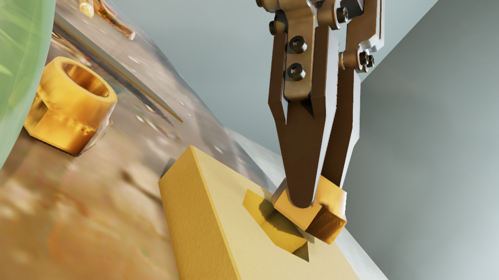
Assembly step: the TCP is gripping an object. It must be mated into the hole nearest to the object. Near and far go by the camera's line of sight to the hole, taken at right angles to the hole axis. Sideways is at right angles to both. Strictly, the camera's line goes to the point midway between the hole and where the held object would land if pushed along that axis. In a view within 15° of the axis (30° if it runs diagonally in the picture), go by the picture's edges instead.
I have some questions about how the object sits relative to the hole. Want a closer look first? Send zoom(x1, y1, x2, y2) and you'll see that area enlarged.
zoom(210, 100, 390, 280)
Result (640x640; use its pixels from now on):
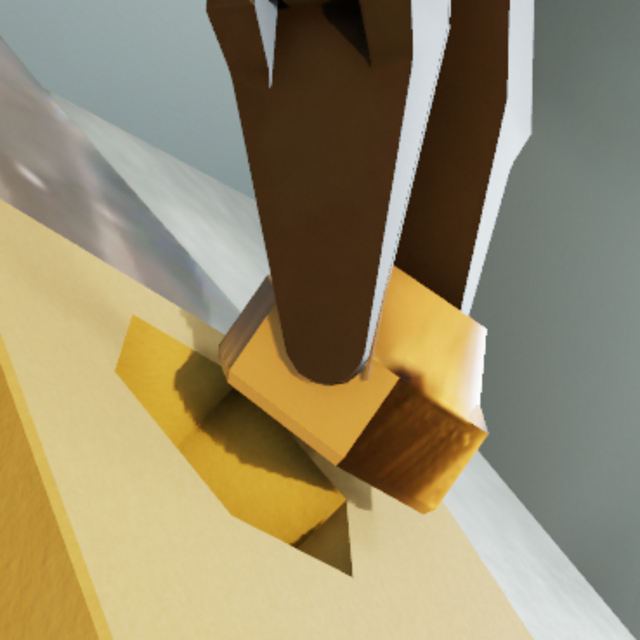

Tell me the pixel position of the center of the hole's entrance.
[237, 439]

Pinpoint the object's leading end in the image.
[316, 432]

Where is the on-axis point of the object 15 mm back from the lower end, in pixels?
[401, 310]

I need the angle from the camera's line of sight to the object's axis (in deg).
84 degrees

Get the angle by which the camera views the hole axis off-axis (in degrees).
72 degrees

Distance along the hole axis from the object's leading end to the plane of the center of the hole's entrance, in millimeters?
3.4 mm

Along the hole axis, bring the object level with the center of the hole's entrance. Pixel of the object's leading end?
[293, 456]

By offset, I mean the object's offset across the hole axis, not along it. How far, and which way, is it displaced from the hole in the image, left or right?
5.0 mm right

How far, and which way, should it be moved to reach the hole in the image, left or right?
5.0 mm left

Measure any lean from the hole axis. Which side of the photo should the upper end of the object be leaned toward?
The right.

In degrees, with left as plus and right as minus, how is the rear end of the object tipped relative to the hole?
+9°

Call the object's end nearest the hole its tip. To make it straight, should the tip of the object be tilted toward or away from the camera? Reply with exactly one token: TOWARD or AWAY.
AWAY

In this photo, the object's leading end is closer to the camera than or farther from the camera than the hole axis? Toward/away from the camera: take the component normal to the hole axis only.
Farther

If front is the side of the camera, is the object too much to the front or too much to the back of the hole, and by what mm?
Too much to the back, 9.3 mm.
